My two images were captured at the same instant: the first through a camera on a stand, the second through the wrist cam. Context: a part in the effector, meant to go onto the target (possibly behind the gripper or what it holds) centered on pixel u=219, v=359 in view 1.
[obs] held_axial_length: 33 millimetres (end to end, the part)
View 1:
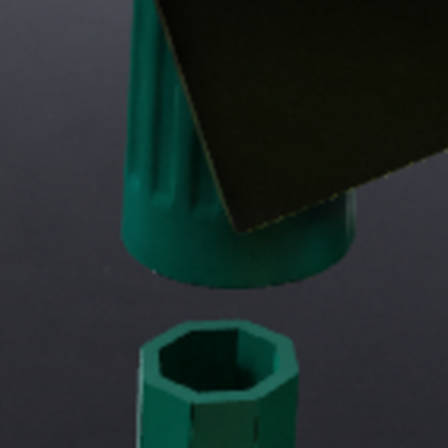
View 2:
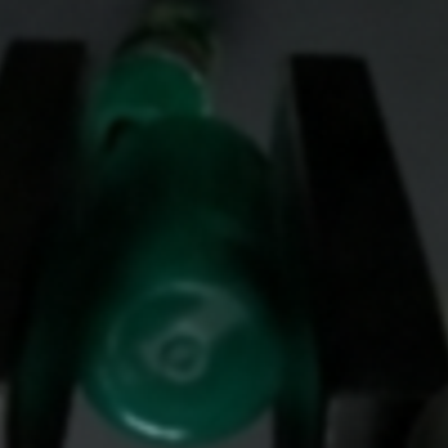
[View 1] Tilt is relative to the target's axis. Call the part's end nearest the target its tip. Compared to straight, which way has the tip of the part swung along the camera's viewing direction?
Away from the camera
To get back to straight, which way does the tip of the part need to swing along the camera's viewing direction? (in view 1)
Toward the camera
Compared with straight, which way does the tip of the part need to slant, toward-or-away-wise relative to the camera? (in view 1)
Toward the camera
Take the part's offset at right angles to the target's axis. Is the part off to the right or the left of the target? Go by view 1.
It's off to the right.
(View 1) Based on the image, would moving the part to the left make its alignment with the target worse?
No
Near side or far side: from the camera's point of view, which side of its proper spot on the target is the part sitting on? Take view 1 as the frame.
Near side
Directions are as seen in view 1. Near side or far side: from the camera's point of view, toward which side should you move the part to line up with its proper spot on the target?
Far side
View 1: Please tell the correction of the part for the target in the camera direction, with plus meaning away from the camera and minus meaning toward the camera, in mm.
+6.5 mm
